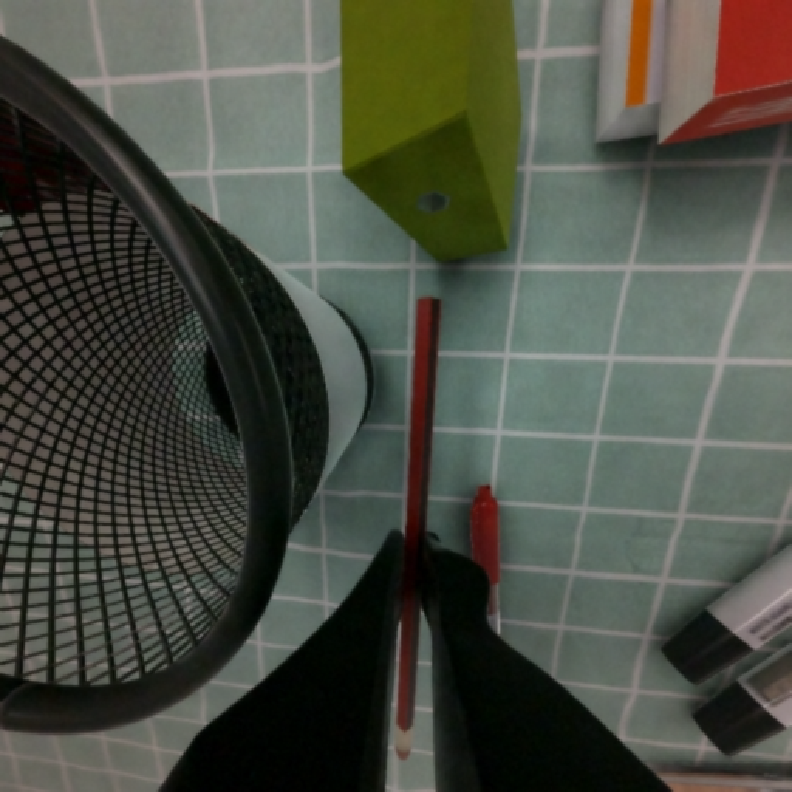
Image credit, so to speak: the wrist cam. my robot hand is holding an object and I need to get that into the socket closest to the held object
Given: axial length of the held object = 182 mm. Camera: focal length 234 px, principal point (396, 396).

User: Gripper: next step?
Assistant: Shift the object 0.002 m away from the viewer. Then guide it straight in.
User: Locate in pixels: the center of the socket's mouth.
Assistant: (432, 203)
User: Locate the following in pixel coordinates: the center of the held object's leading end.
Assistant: (428, 300)
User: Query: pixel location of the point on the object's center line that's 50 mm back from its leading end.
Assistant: (419, 459)
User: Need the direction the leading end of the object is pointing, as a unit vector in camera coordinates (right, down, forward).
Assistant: [0.04, -0.98, -0.17]
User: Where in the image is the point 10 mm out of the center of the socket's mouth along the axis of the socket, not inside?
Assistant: (430, 242)
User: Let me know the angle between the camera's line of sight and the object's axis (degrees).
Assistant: 78°
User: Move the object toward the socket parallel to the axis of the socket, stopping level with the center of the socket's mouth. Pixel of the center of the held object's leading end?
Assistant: (433, 199)
